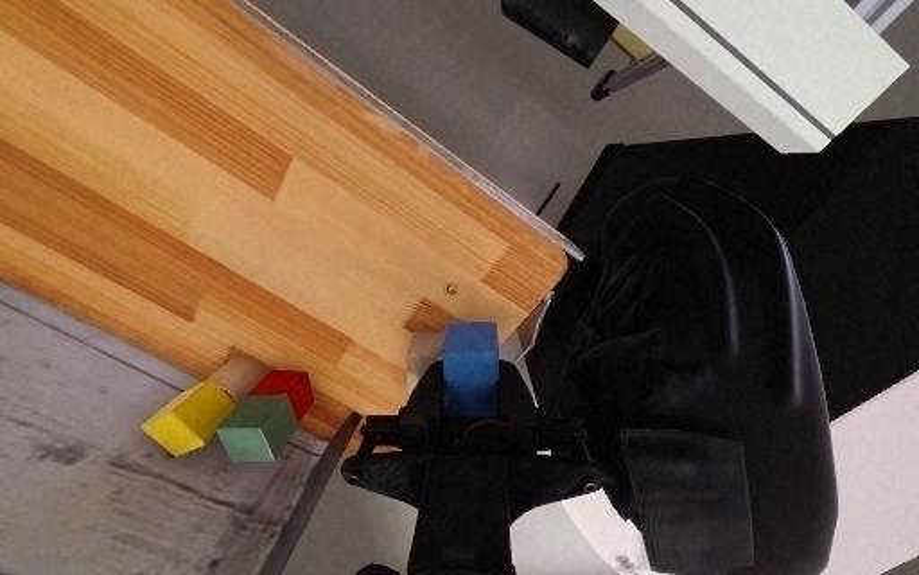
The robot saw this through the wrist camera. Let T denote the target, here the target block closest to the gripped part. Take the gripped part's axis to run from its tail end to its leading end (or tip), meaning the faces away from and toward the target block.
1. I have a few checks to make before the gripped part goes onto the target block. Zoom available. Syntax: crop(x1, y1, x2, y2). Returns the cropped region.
crop(340, 240, 600, 500)
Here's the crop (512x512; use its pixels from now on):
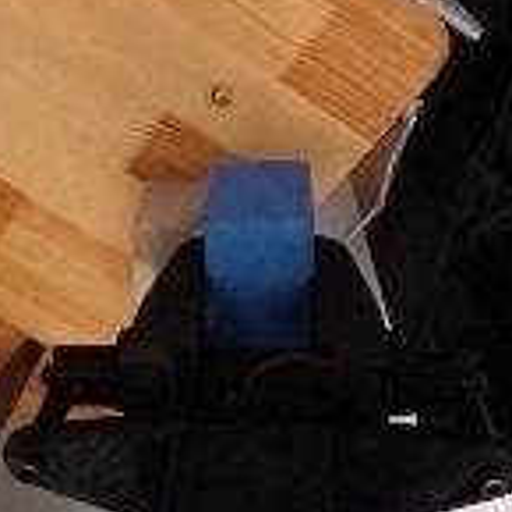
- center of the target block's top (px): (175, 304)
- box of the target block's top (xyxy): [131, 223, 224, 376]
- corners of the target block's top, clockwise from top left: (131, 223), (224, 231), (215, 376), (132, 369)
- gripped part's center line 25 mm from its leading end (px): (262, 302)
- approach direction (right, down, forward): [0.06, -0.39, 0.92]
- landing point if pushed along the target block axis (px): (264, 244)
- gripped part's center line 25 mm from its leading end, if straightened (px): (263, 302)
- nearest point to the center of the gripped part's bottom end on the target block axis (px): (175, 306)
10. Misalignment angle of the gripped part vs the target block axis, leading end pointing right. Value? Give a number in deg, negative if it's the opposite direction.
1
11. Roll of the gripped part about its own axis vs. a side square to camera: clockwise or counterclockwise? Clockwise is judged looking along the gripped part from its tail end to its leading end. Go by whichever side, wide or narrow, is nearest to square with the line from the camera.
counterclockwise
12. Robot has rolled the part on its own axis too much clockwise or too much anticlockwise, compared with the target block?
anticlockwise
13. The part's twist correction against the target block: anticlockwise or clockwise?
The twist correction is clockwise.
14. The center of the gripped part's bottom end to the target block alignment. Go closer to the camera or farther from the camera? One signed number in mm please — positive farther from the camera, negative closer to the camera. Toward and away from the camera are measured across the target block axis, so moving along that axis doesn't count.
29.0
